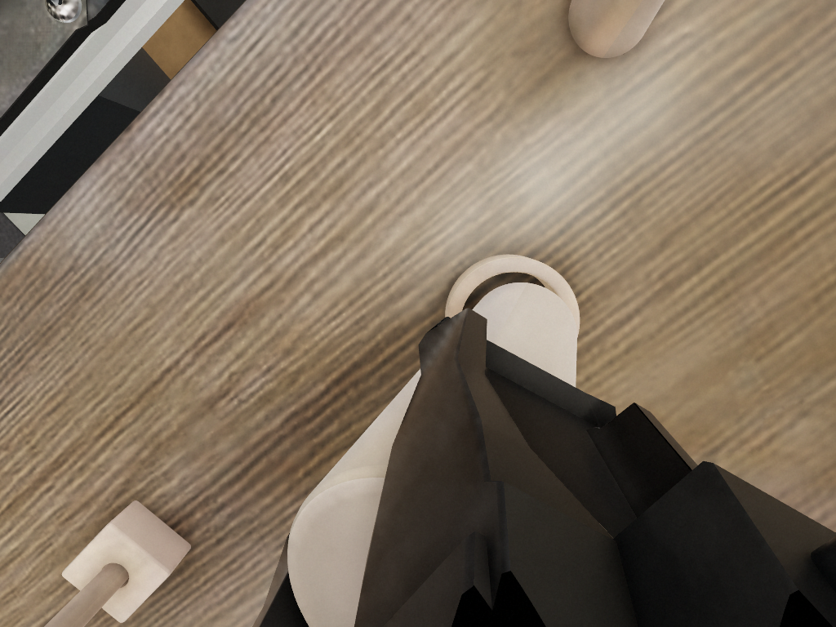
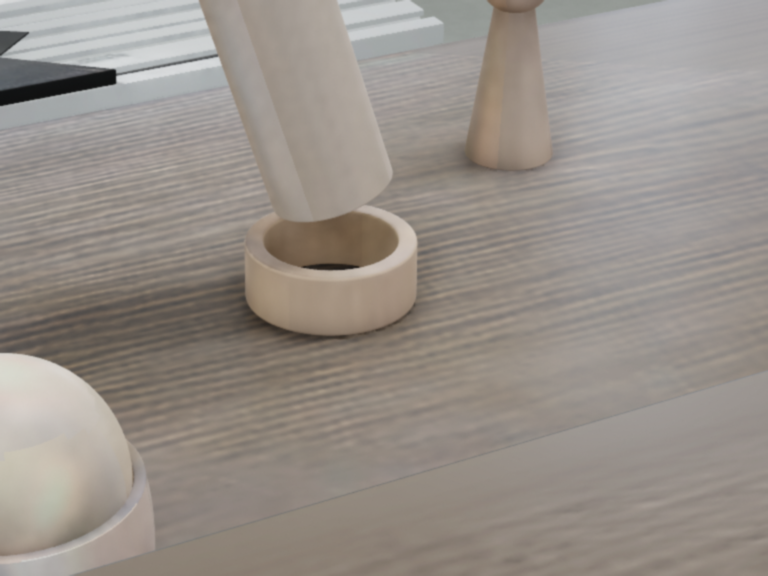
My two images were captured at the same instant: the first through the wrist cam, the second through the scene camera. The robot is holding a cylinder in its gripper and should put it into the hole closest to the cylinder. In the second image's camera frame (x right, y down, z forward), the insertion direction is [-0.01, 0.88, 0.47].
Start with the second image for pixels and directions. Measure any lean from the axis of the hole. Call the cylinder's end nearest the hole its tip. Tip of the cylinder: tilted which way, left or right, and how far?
17.1° to the right
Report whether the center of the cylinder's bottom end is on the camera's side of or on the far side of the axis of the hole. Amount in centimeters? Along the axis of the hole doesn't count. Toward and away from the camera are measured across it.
0.02 cm to the camera's side
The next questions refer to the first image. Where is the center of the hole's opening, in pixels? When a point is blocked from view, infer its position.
(512, 324)
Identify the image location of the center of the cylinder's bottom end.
(521, 333)
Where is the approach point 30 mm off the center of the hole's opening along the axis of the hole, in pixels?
(531, 350)
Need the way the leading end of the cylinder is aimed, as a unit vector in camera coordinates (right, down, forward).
[0.33, -0.25, 0.91]
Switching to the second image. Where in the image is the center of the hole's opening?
(330, 238)
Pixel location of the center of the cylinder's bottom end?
(332, 190)
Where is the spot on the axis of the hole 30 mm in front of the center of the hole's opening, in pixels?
(330, 121)
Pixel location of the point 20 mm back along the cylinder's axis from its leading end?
(307, 115)
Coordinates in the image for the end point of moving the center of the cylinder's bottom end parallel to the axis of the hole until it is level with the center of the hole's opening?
(332, 238)
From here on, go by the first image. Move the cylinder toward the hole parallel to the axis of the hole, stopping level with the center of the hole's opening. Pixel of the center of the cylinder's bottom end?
(514, 324)
